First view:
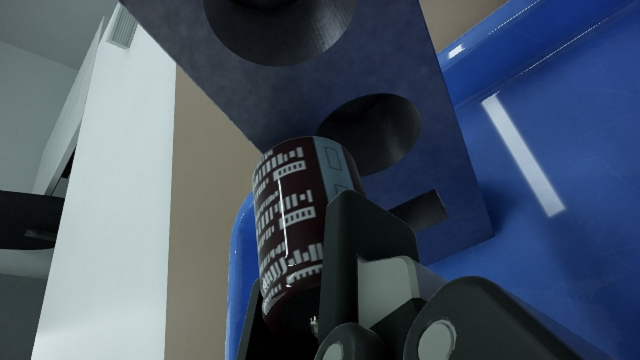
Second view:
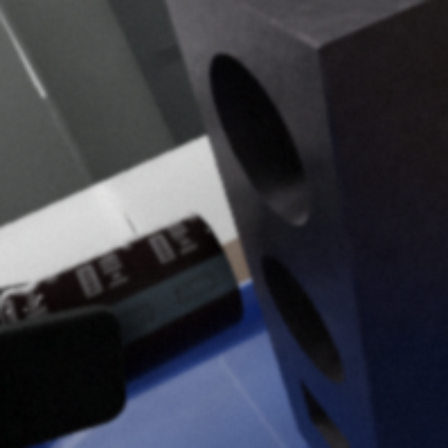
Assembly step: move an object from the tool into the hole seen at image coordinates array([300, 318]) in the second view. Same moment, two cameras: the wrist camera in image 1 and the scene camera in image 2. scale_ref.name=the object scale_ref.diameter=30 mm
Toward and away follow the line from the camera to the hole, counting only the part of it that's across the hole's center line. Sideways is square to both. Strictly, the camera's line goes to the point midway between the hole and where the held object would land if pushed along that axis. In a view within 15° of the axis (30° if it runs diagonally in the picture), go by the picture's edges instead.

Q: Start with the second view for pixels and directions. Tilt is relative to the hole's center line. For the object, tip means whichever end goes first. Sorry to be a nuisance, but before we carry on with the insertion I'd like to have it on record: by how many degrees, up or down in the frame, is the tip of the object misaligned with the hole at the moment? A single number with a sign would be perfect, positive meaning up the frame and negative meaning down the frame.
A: -4°
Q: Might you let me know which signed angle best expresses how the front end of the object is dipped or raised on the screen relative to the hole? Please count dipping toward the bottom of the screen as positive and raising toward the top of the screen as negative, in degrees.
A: +4°
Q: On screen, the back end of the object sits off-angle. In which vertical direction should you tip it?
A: Down
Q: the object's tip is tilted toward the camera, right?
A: no
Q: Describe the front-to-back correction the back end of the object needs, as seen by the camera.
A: Leaning away from the camera
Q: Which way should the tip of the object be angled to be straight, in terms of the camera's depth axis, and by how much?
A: Toward the camera, 3°
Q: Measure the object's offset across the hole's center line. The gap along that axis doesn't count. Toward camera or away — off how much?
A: 5.8 mm away from the camera.
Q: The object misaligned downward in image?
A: No
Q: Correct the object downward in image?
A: Yes
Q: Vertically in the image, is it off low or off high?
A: High
